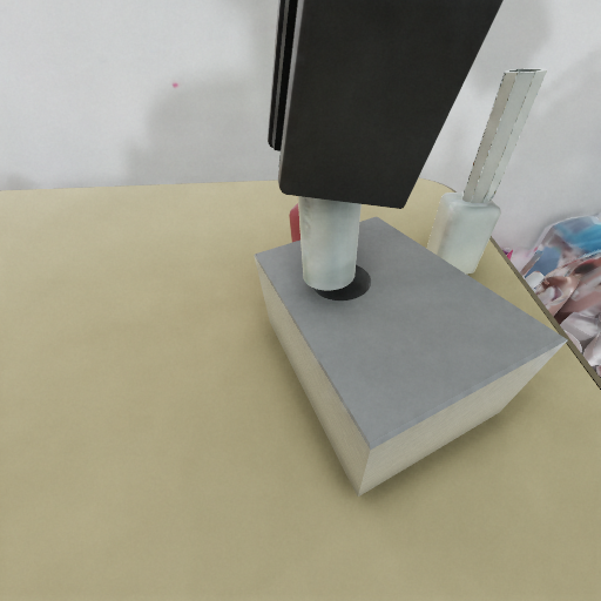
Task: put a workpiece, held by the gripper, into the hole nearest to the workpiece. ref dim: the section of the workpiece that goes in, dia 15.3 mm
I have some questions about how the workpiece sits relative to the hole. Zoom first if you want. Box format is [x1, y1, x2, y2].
[220, 160, 390, 330]
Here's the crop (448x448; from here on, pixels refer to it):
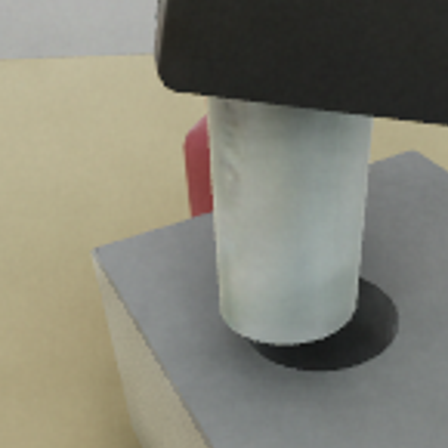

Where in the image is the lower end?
[287, 313]

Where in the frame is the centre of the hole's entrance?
[318, 316]

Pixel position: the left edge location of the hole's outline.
[239, 317]

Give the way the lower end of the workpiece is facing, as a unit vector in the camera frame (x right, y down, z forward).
[0.07, 0.76, 0.65]

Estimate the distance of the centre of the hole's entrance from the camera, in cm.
8.4 cm

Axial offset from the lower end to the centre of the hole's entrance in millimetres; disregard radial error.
2.6 mm

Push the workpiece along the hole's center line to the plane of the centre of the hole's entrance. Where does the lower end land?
[287, 331]

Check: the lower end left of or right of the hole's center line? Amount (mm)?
Left, 3.5 mm

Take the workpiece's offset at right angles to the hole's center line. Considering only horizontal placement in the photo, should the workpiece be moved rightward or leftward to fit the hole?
It should be moved rightward.

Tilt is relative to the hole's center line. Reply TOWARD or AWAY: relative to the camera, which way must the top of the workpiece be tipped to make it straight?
TOWARD

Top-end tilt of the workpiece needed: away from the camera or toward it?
The top end needs tilting 3° toward the camera.

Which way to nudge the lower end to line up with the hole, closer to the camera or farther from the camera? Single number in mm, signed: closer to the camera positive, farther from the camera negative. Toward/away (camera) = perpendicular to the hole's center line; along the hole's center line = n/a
-2.6

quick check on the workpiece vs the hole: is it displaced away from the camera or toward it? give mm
toward the camera, 2.6 mm
